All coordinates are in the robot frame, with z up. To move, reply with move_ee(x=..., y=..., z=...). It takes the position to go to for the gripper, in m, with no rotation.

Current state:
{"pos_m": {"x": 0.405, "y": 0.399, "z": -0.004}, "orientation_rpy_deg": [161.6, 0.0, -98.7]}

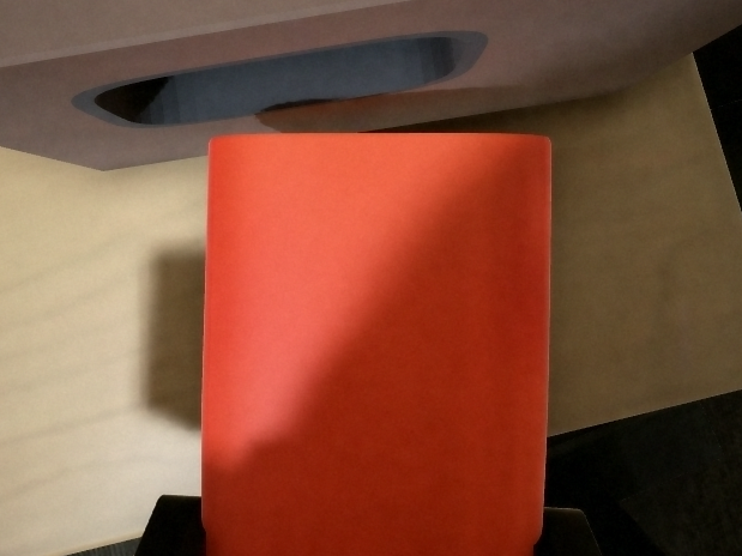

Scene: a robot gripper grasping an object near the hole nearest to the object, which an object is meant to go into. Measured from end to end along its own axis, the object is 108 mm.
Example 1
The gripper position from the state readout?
{"x": 0.405, "y": 0.399, "z": -0.004}

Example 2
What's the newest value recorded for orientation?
[161.6, 0.0, -98.7]
